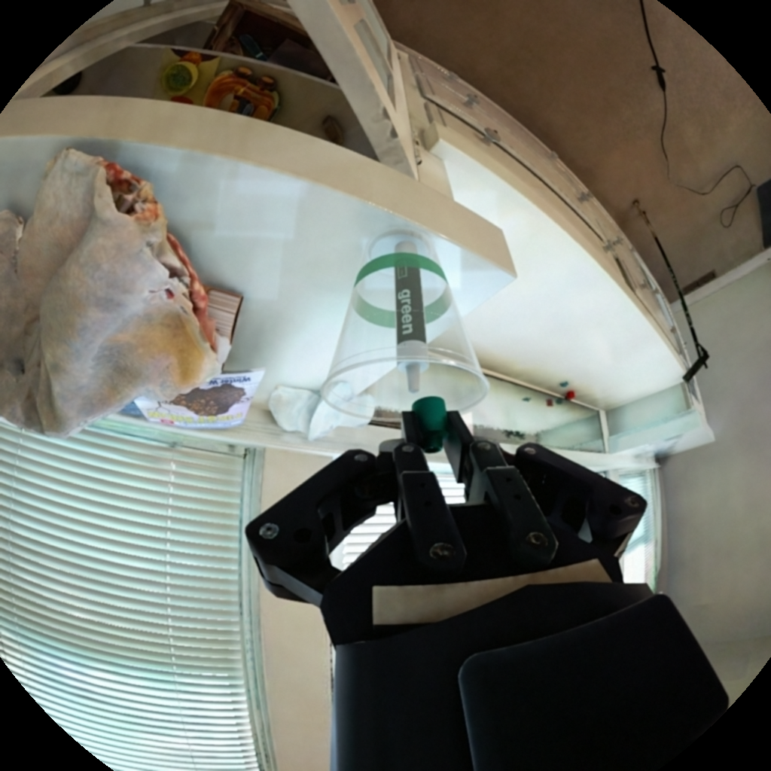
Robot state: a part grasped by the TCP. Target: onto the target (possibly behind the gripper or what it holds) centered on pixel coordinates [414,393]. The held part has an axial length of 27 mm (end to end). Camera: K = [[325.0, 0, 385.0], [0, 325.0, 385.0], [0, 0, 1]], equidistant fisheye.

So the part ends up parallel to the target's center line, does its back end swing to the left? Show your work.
Leading end at (428, 403)
20 mm back along its center line: (431, 437)
If it were straight, that would be at (429, 439)
The difference has a component of 1.5 px to the right
At about 1.94 px/mm, that's 1.5 / 1.94 = 0.8 mm
Its back end leans asin(0.8 / 20) = 2° that way, so its leading end points to the left
=> yes
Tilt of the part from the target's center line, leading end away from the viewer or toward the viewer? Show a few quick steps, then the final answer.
If it were straight, the part would be seen about 71° from end-on
It's seen about 60° from end-on
Its back end leans 71 - 60 = 11° toward the viewer, so its leading end points away from the viewer
=> away
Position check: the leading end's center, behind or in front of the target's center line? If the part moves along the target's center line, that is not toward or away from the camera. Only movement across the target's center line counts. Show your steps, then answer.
Leading end at (428, 403), target at (414, 393)
Gap along the axis ≈ 4.6 mm
Pushed straight on, it lands at (427, 395)
Its miss has a component of 3.0 px away from the viewer
Scale that way ≈ 0.67 px/mm
Offset = 3.0 / 0.67 = 4.5 mm
=> behind
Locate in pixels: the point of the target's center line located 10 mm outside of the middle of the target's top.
(414, 411)
